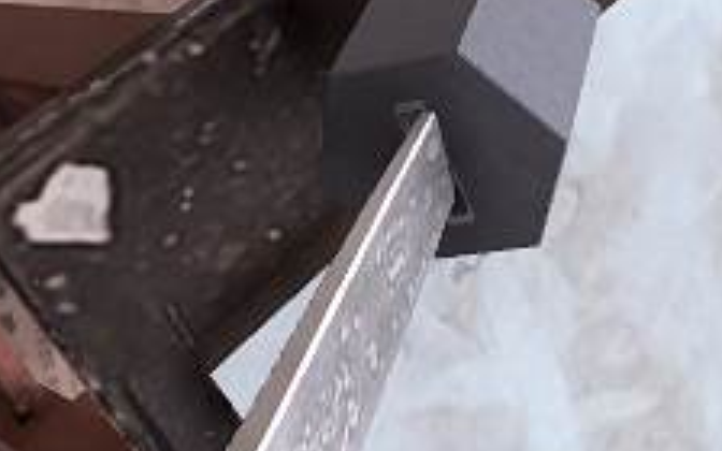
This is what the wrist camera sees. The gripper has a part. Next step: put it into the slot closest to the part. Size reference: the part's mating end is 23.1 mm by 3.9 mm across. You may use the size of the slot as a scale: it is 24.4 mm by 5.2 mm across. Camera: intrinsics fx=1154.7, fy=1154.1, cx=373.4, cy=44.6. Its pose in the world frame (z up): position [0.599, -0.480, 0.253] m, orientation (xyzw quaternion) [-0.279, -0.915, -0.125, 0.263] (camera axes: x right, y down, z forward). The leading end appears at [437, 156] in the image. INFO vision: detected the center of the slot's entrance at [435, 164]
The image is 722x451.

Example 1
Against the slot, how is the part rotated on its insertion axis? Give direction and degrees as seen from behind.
Clockwise 11°
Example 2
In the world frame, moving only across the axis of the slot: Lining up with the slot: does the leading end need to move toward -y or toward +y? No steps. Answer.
+y
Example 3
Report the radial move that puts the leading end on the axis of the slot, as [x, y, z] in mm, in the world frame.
[2.4, 4.8, -3.5]
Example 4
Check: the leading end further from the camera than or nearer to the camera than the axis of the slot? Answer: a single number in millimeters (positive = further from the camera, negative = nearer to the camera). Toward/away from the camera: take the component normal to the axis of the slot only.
-6.4
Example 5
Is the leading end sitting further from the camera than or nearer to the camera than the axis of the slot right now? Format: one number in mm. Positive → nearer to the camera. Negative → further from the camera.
6.4
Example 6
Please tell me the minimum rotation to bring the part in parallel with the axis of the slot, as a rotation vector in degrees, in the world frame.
[1, -5, -1]
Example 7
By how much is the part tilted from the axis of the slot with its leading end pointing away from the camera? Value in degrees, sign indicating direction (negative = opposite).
-4
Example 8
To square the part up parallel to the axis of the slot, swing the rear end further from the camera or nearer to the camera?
nearer
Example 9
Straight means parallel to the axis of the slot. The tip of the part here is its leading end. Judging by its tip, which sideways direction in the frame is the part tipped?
Right
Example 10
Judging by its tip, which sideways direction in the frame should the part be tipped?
Left
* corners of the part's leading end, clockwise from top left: [418, 111], [435, 111], [455, 198], [439, 197]
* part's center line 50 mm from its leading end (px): [337, 374]
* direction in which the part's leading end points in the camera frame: [0.33, -0.56, 0.76]
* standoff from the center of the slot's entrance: 5.2 mm
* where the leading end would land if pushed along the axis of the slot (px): [444, 139]
